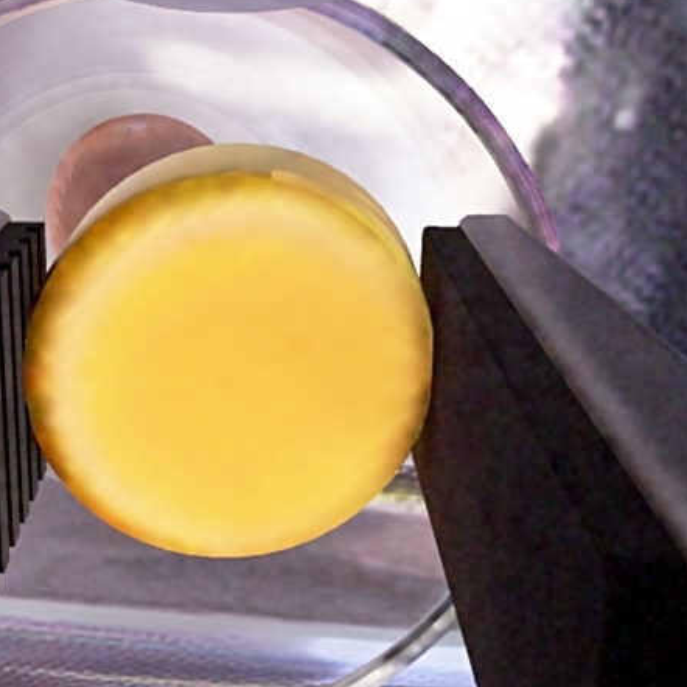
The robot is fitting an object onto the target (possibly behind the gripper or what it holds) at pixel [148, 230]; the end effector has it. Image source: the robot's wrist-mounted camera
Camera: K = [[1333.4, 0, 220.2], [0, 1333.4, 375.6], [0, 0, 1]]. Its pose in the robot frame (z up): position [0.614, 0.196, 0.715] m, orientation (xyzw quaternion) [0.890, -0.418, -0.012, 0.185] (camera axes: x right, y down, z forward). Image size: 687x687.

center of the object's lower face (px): [231, 325]

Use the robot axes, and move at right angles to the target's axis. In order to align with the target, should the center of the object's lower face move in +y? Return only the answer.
yes

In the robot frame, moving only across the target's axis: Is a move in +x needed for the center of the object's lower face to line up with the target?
no
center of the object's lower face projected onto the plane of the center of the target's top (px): [177, 206]

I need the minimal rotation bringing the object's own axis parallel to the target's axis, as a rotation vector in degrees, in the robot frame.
[6, 6, 0]
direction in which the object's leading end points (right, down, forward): [0.01, -0.34, 0.94]
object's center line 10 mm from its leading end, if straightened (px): [249, 363]

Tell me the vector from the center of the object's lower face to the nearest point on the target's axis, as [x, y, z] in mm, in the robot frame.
[-4.4, 0.8, 0.0]

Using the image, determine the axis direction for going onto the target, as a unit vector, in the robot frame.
[0.00, 0.00, -1.00]

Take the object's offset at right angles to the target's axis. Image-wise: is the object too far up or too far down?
Too far up

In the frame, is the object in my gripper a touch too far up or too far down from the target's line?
up

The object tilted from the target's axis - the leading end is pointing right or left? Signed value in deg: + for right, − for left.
+8

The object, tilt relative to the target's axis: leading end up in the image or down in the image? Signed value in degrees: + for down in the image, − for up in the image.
0

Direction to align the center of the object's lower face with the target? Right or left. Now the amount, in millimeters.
left, 3 mm

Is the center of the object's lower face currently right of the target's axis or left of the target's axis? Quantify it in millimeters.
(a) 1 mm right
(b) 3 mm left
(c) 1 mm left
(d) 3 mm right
d
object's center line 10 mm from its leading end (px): [231, 364]
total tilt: 8°
